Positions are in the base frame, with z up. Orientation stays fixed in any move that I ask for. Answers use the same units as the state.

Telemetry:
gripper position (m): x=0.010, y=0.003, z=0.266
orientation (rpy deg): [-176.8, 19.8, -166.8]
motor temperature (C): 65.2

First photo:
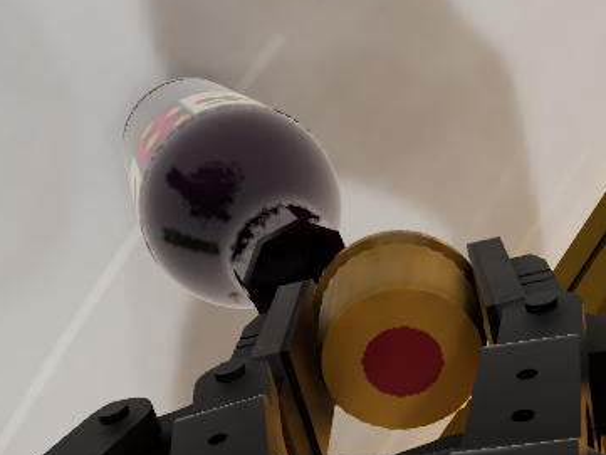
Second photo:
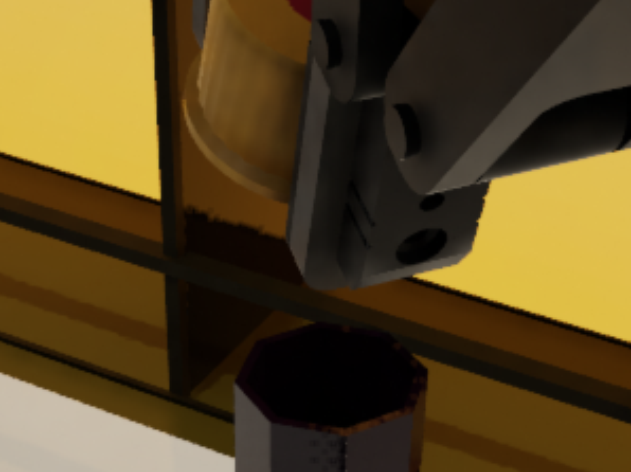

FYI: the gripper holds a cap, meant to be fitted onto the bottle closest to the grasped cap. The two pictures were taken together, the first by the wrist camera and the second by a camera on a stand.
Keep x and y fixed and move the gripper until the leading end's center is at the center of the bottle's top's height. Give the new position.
x=0.010, y=0.003, z=0.233
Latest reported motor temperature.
65.2 C
